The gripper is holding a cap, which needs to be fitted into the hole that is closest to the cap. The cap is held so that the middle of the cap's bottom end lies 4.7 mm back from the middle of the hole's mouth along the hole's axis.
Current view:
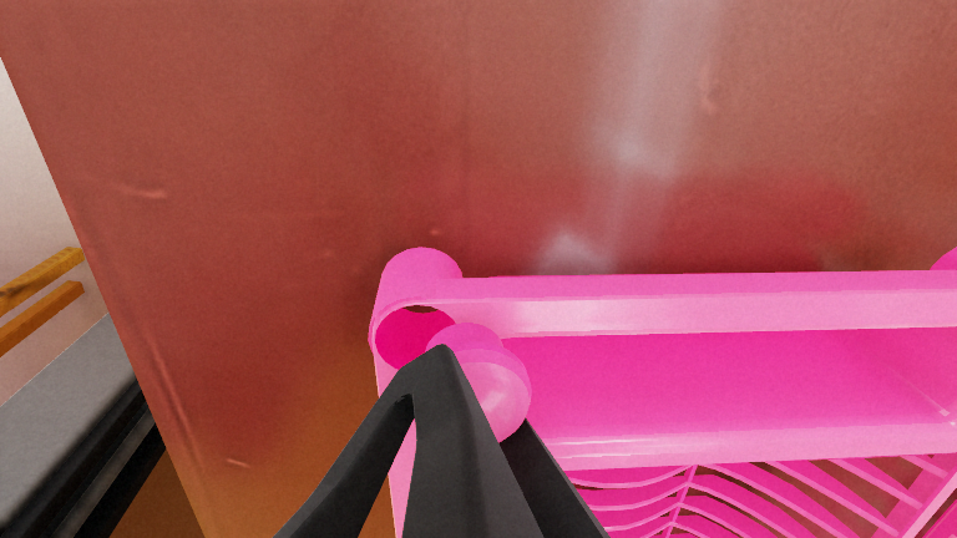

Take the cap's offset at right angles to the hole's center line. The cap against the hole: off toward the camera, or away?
away

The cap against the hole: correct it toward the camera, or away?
toward the camera

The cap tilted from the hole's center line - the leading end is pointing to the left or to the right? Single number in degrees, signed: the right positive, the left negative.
-3

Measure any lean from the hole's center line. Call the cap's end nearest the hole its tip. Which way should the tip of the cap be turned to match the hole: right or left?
Right

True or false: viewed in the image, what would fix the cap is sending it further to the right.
False

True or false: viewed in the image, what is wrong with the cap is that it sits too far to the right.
True

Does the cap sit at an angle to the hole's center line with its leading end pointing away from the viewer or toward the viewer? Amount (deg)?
Away, 3 deg
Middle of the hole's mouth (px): [418, 340]
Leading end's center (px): [464, 356]
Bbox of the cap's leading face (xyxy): [424, 322, 504, 388]
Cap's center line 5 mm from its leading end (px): [466, 368]
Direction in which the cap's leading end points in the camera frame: [-0.13, -0.43, 0.89]
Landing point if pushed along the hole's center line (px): [463, 345]
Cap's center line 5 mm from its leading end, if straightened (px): [465, 368]
